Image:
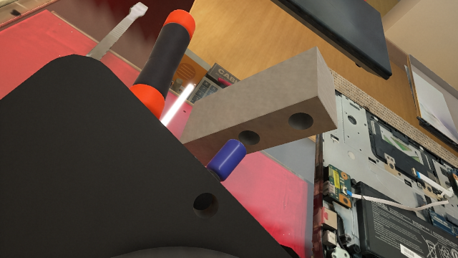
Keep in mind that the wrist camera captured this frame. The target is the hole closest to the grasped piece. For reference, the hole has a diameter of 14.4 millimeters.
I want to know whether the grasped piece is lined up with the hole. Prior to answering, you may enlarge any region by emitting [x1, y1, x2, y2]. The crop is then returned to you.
[180, 100, 280, 200]
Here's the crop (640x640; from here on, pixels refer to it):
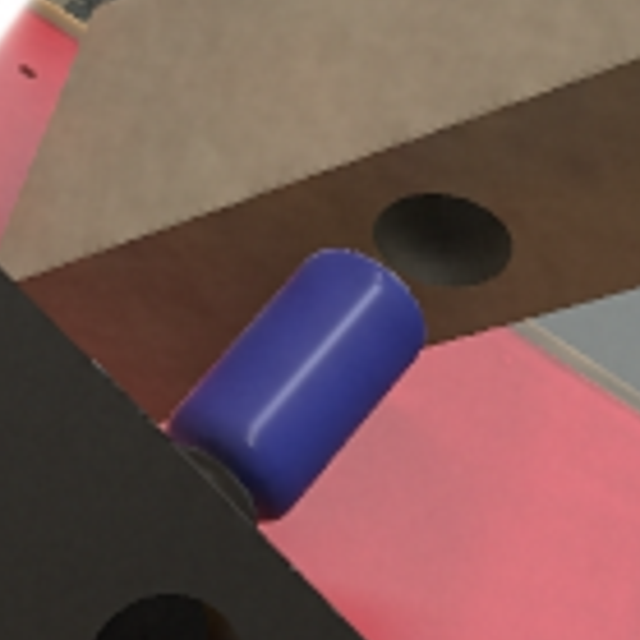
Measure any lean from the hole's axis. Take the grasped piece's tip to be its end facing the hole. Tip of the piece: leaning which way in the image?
Right
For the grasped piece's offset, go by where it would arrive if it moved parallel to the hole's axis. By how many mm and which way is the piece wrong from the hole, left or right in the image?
5.6 mm left
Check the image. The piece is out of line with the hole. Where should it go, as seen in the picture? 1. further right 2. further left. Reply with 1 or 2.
1
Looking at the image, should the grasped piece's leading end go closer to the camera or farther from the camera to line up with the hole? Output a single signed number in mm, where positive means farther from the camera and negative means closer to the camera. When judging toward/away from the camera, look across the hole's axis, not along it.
9.8
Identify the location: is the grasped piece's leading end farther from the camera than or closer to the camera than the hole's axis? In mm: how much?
9.8 mm closer
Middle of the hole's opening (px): (442, 241)
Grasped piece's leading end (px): (372, 295)
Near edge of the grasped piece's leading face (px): (377, 253)
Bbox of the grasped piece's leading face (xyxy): [313, 240, 433, 348]
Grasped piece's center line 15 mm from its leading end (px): (277, 408)
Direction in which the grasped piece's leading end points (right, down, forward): [0.57, -0.63, 0.52]
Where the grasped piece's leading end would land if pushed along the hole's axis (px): (400, 166)
